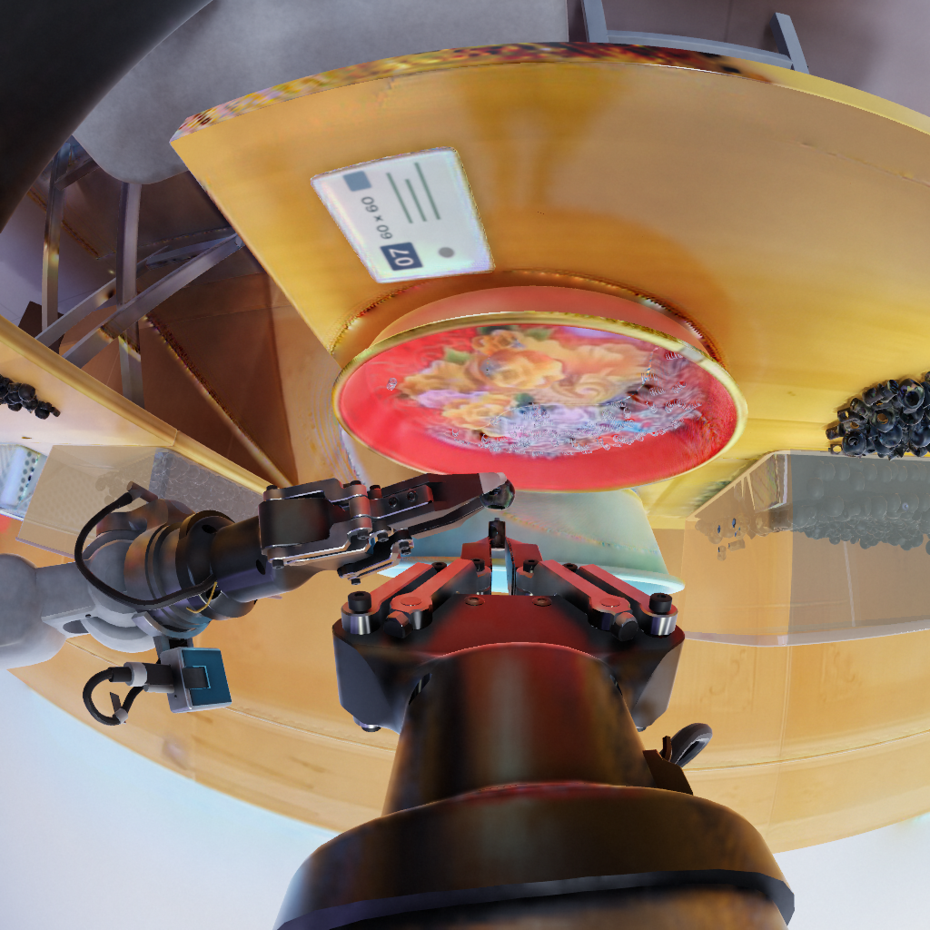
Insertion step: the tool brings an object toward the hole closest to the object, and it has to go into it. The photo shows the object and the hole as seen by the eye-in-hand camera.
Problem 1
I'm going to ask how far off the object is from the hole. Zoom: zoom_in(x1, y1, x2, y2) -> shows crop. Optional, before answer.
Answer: zoom_in(450, 470, 550, 570)
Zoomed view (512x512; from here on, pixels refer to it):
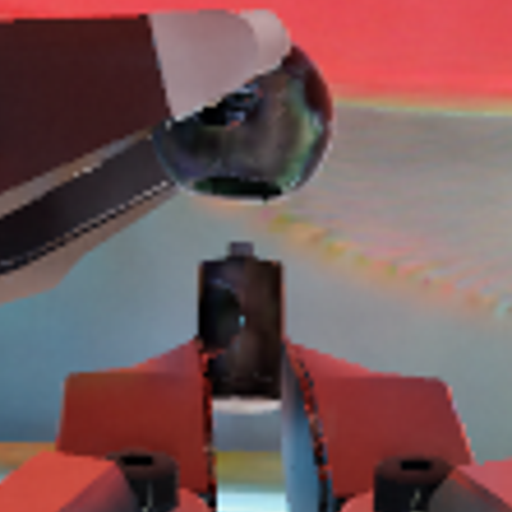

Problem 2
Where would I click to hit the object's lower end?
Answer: [241, 244]

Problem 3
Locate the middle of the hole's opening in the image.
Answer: [236, 188]

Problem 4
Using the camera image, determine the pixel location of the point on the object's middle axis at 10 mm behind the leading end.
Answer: [240, 348]

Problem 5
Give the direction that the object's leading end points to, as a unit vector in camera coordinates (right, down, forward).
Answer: [0.02, -0.95, 0.31]

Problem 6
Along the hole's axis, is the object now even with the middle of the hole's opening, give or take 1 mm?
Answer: No

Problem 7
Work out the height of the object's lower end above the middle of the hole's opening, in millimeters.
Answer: 6.3

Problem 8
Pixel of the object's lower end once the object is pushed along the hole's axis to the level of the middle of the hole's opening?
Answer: [246, 178]

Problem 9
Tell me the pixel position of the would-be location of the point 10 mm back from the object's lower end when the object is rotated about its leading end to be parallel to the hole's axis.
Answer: [233, 348]

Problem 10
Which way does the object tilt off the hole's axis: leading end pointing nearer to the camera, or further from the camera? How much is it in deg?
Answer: 0 deg

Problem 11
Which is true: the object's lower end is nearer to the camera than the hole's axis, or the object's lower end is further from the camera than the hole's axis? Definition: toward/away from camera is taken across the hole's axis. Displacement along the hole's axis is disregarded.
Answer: Nearer

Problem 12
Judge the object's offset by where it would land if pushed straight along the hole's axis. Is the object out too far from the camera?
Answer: No

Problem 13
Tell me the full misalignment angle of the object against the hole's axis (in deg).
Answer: 4
